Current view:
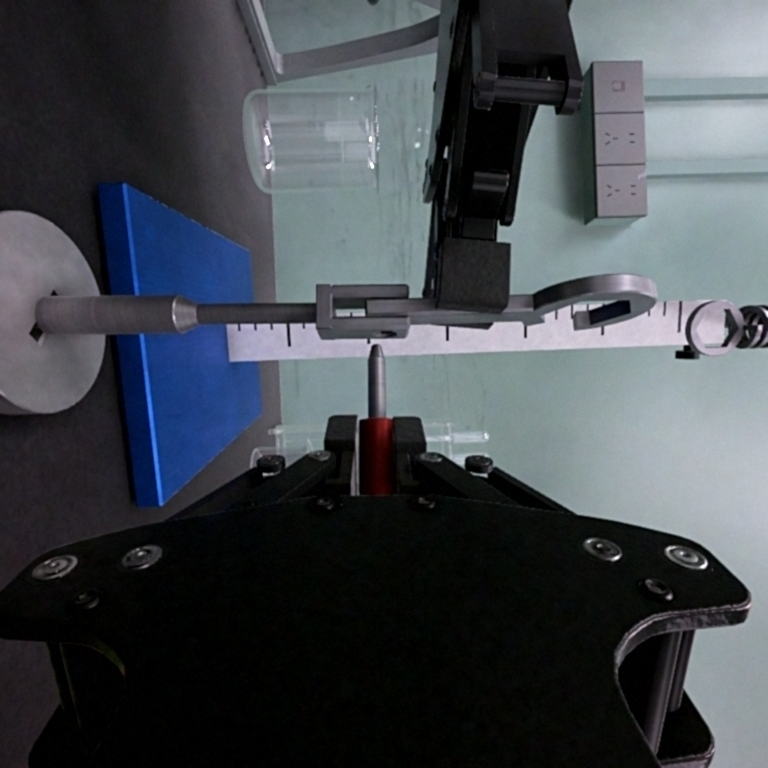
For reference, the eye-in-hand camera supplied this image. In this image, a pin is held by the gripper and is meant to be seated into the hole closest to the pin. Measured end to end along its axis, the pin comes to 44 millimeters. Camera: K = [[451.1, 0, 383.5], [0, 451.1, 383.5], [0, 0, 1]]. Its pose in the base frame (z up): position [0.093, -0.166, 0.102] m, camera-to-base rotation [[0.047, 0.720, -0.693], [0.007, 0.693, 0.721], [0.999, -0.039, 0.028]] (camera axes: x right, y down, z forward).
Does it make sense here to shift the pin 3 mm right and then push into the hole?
Not yet. Tilt the pin's rear end 4° away from the camera, pivoting on its leading end. Then make that move, and guide it straight in.
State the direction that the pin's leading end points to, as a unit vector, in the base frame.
[-0.86, -0.50, 0.03]
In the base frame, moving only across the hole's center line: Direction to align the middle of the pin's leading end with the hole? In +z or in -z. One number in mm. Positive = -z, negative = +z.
-3
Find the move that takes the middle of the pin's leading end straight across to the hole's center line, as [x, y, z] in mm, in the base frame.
[0.0, 0.1, 2.5]
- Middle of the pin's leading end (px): (376, 344)
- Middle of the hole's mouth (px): (384, 333)
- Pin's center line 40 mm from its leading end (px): (377, 489)
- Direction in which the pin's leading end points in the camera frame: [-0.02, -0.97, 0.24]
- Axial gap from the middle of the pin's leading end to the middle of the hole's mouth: 3 mm
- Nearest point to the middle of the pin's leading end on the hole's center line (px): (385, 344)
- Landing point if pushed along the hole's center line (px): (376, 333)
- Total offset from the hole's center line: 3 mm
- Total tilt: 4°
